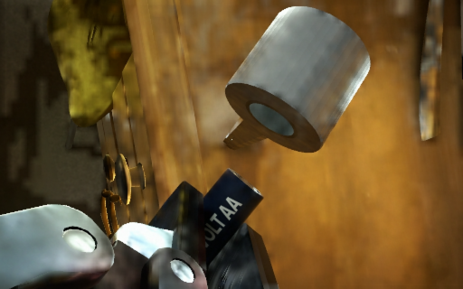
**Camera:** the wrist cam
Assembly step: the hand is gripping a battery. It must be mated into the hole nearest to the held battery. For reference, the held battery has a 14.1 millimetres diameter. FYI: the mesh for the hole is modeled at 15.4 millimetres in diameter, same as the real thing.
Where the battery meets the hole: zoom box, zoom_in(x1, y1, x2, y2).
zoom_in(150, 60, 350, 260)
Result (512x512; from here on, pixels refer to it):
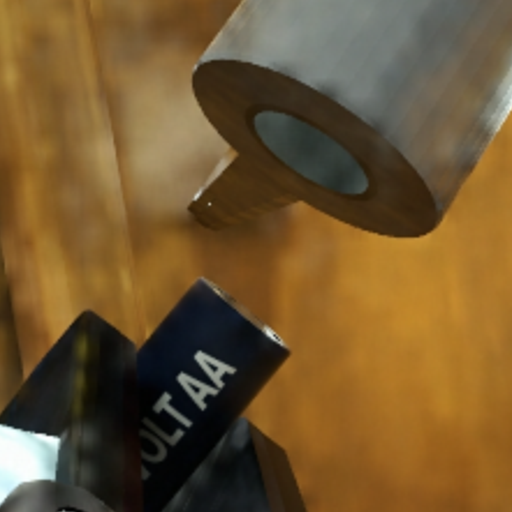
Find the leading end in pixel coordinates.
(247, 311)
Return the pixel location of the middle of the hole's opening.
(309, 154)
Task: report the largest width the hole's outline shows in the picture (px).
132
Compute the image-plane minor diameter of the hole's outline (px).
47
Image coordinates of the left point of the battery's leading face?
(200, 273)
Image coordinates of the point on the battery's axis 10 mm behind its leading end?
(193, 377)
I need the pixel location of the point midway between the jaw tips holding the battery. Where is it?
(138, 443)
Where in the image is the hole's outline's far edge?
(298, 172)
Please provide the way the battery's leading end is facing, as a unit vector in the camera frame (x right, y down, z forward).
[0.63, -0.77, -0.02]
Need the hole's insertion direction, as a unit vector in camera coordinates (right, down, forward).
[0.55, -0.80, 0.25]
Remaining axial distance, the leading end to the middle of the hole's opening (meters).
0.019 m
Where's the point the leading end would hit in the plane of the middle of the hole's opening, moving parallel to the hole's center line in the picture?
(330, 186)
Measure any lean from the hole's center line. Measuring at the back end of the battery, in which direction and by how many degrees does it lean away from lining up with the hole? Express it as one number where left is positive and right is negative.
+5.6°
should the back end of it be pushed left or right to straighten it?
right
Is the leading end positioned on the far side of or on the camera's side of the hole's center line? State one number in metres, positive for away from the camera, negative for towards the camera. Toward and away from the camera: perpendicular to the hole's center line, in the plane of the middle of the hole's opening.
0.005
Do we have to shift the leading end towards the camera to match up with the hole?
Yes
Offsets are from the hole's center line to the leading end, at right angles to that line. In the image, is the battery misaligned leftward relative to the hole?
No
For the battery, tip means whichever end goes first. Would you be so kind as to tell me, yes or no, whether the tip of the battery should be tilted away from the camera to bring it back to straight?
Yes
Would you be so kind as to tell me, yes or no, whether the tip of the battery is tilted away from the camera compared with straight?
No
